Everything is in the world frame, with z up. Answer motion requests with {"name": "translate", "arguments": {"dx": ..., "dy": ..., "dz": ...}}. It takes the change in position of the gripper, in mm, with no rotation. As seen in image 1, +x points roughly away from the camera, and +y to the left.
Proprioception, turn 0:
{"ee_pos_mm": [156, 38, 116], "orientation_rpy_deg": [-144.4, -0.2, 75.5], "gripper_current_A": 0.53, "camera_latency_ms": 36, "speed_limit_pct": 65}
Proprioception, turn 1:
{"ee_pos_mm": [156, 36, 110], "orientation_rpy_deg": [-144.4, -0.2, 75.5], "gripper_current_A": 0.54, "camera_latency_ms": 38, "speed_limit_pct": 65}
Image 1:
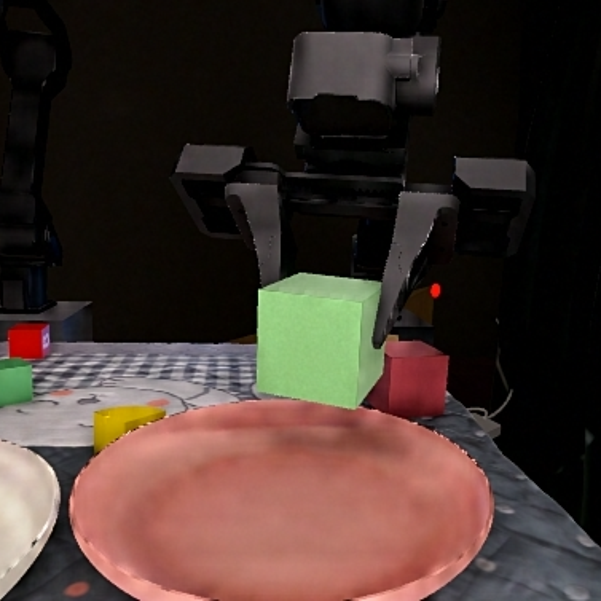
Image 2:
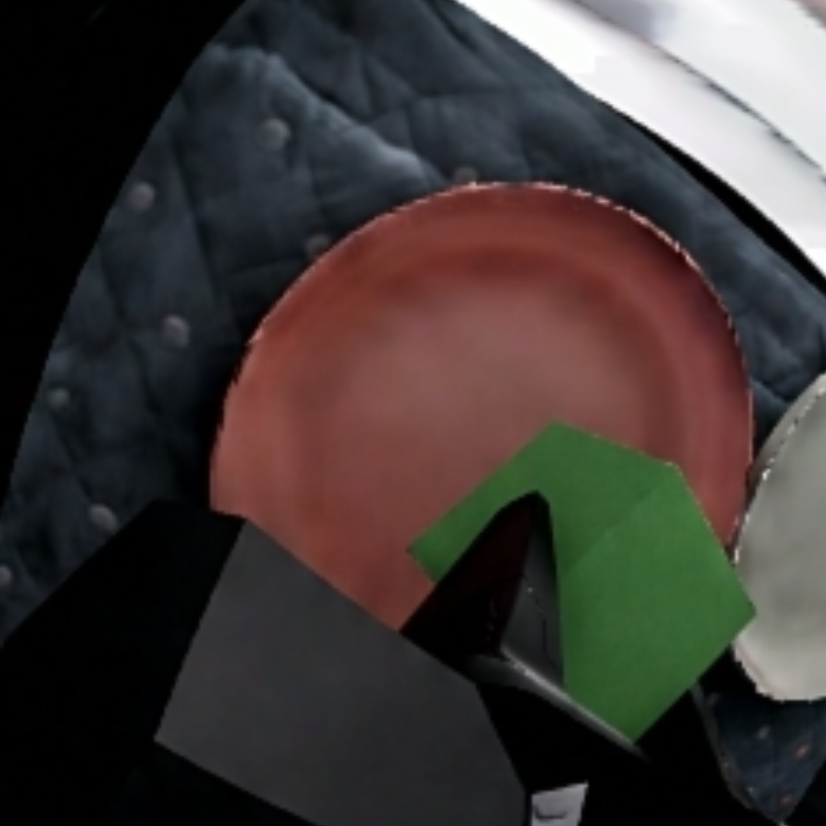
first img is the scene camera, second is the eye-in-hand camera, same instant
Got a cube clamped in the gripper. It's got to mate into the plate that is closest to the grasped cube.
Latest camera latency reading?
38 ms
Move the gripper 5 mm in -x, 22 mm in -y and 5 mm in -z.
{"name": "translate", "arguments": {"dx": -5, "dy": -22, "dz": -5}}
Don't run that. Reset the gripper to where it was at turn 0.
{"name": "translate", "arguments": {"dx": 0, "dy": 2, "dz": 6}}
